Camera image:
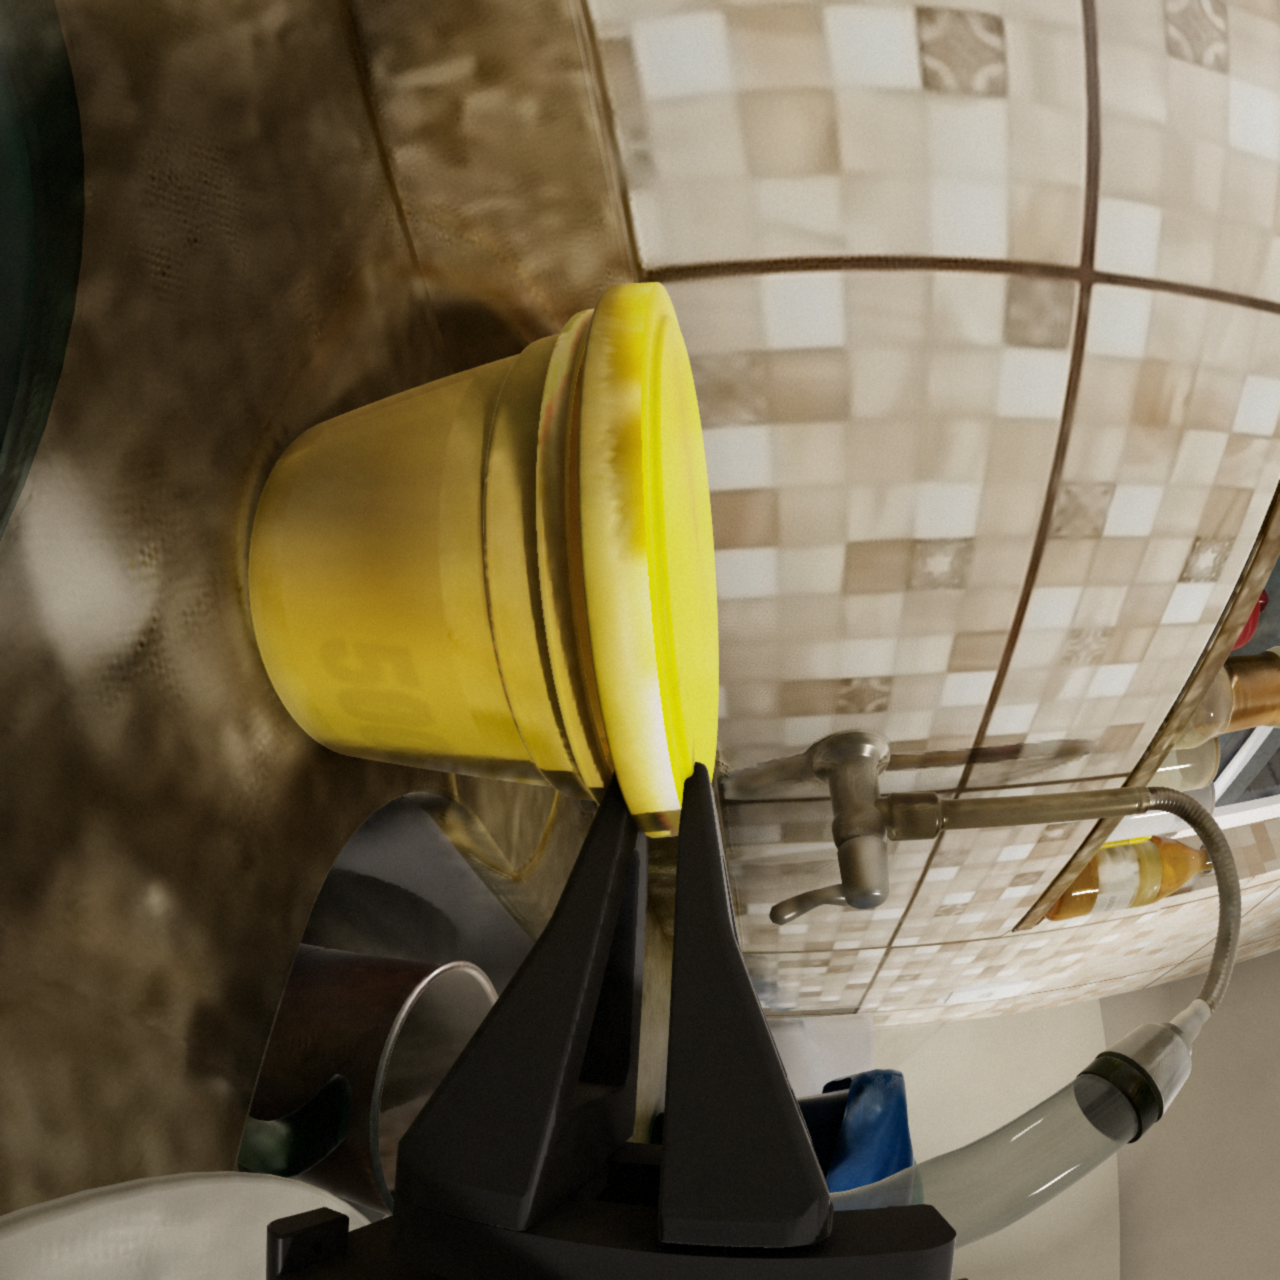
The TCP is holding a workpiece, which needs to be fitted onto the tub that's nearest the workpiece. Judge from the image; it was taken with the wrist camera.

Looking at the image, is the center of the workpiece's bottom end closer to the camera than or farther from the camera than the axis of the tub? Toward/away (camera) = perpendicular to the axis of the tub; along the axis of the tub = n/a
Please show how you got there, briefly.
Leading end at (652, 559), tub at (638, 562)
Gap along the axis ≈ 4.0 mm
Pushed straight on, it lands at (634, 561)
Its miss has a component of 4.5 px closer to the camera
Scale that way ≈ 0.84 px/mm
Offset = 4.5 / 0.84 = 5.4 mm
Answer: closer

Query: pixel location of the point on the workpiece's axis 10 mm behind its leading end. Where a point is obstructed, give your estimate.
(698, 556)

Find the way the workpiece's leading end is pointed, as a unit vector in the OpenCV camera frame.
[-0.98, 0.05, 0.18]

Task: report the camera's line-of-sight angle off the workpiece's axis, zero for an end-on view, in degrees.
81°

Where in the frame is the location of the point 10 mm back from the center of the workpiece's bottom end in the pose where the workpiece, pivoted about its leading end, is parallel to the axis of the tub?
(698, 556)

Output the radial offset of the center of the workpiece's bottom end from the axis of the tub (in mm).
5.4 mm

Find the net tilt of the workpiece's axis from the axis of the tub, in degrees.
0°
